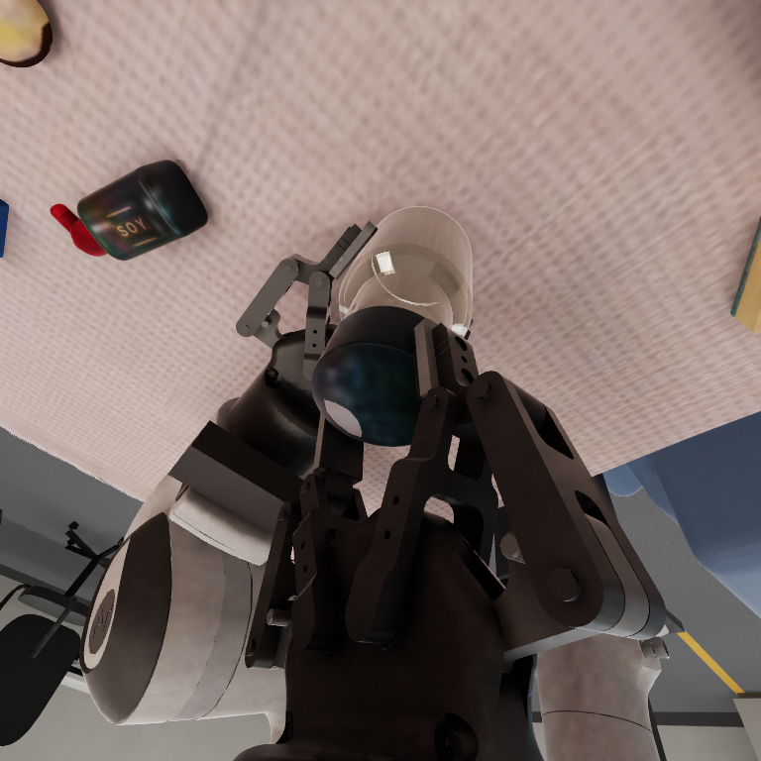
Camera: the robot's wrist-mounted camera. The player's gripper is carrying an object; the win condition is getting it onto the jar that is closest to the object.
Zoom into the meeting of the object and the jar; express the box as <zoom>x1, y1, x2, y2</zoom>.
<zoom>270, 210, 490, 430</zoom>
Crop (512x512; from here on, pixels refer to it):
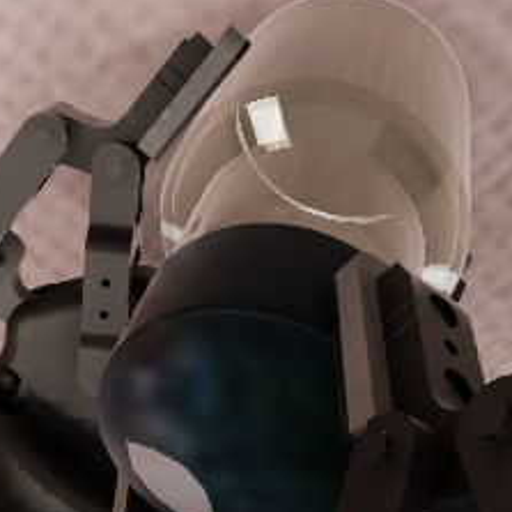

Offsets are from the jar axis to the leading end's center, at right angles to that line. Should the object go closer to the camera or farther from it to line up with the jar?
Closer

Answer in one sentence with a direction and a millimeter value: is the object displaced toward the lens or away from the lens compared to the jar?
It is displaced 2.5 mm away from the lens.

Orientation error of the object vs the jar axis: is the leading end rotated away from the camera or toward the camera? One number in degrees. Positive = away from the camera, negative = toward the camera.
-0.8

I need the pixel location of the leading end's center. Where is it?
(279,352)

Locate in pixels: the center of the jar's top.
(288,313)

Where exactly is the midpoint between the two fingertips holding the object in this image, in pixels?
(267,392)

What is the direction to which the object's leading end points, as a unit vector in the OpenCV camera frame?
[0.19, -0.63, 0.75]

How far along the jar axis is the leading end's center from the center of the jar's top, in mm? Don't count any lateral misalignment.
10.7 mm

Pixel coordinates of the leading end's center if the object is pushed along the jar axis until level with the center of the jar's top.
(287,322)
